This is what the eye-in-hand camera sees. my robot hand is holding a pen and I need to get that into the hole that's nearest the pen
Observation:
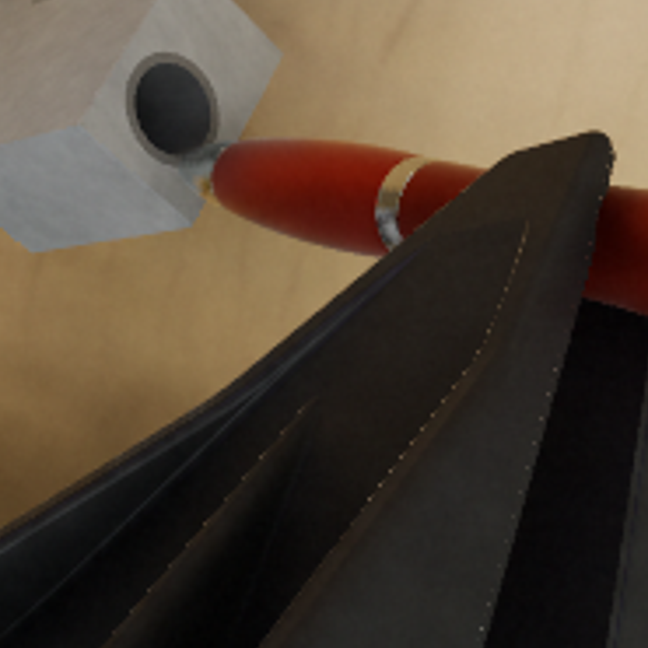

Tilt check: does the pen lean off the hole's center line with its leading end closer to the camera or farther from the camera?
farther

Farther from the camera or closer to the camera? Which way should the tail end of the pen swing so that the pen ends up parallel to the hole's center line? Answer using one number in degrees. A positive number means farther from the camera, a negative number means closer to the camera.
13

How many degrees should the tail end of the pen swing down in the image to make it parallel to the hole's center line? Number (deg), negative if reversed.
-10

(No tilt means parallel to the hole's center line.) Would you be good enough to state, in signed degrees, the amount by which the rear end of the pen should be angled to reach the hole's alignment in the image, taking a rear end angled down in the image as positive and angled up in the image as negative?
-10°
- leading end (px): x=189, y=167
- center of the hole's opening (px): x=173, y=109
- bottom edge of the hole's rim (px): x=185, y=156
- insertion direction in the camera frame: [-0.77, 0.12, 0.63]
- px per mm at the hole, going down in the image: 7.1
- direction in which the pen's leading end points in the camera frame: [-0.65, -0.11, 0.76]
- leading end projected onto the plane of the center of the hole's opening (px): x=178, y=169
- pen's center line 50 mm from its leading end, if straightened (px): x=459, y=112
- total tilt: 17°
